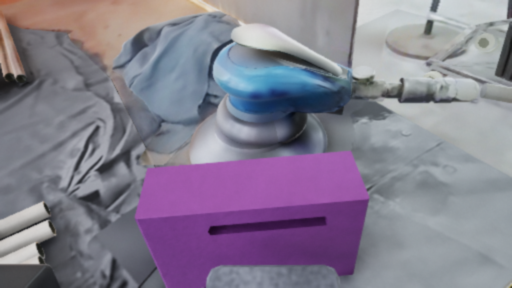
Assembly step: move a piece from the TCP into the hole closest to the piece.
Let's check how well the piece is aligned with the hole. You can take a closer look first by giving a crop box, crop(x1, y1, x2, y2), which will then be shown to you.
crop(160, 88, 360, 288)
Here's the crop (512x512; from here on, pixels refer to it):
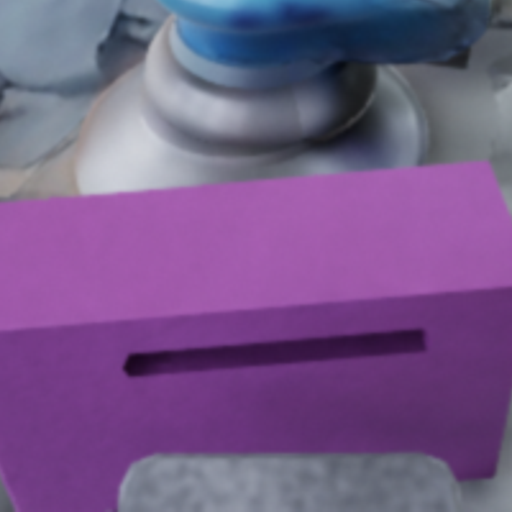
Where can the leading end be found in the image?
[287, 452]
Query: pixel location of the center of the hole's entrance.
[277, 352]
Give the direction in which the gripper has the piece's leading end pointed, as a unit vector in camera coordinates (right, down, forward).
[0.01, -0.77, 0.63]
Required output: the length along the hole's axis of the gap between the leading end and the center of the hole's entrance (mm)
22 mm
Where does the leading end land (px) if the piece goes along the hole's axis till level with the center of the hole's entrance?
[277, 352]
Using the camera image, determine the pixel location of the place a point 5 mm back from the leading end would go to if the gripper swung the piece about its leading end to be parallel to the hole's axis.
[290, 478]
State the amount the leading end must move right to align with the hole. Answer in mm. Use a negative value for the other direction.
0
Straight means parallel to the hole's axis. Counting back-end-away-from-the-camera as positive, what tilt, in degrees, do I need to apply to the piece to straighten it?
-10 degrees
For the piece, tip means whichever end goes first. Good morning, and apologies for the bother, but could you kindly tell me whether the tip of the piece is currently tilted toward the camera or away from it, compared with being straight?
Toward
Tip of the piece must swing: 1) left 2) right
1
